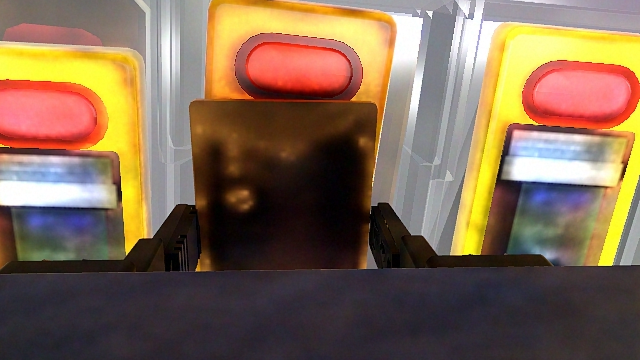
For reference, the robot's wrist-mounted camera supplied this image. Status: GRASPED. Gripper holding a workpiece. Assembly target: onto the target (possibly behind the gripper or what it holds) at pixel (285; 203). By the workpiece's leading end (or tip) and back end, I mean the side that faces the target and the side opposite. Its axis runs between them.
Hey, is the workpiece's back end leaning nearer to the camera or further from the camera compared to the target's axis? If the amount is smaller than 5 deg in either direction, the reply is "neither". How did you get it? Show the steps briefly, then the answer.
If it were straight, the workpiece would be seen about 26° from end-on
It's seen about 29° from end-on
Its back end leans 29 - 26 = 3° further from the camera, so its leading end points nearer to the camera
So: neither
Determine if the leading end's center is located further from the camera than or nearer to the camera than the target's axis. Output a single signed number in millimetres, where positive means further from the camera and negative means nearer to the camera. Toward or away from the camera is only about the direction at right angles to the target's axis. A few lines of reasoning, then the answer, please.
Leading end at [283, 230], target at [285, 203]
Gap along the axis ≈ 10.5 mm
Pushed straight on, it lands at [283, 217]
Its miss has a component of 14.2 px further from the camera
Scale that way ≈ 2.7 px/mm
Offset = 14.2 / 2.7 = 5.3 mm
So: 5.3
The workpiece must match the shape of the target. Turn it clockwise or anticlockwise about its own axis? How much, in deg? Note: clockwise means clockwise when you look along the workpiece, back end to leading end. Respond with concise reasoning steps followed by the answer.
Across its leading end, its midline runs from [198, 230] to [368, 230]
Matched to the target, that would run from [198, 223] to [367, 237]
So it's rolled about 5° anticlockwise
So: clockwise, 5 deg
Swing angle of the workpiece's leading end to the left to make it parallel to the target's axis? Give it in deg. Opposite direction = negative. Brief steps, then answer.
Leading end at [283, 230]
10 mm back along its center line: [283, 246]
If it were straight, that would be at [284, 244]
The difference has a component of 0.3 px to the left
At about 3.26 px/mm, that's 0.3 / 3.26 = 0.1 mm
Its back end leans asin(0.1 / 10) = 1° that way, so its leading end points to the right
So: 1
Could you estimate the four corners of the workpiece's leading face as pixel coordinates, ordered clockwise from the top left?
[189, 98], [377, 100], [360, 337], [205, 339]
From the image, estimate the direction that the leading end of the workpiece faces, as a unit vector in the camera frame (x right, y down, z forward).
[-0.06, -0.40, 0.91]
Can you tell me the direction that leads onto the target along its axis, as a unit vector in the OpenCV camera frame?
[-0.07, -0.35, 0.93]
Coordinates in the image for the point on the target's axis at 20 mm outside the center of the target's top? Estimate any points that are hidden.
[286, 228]
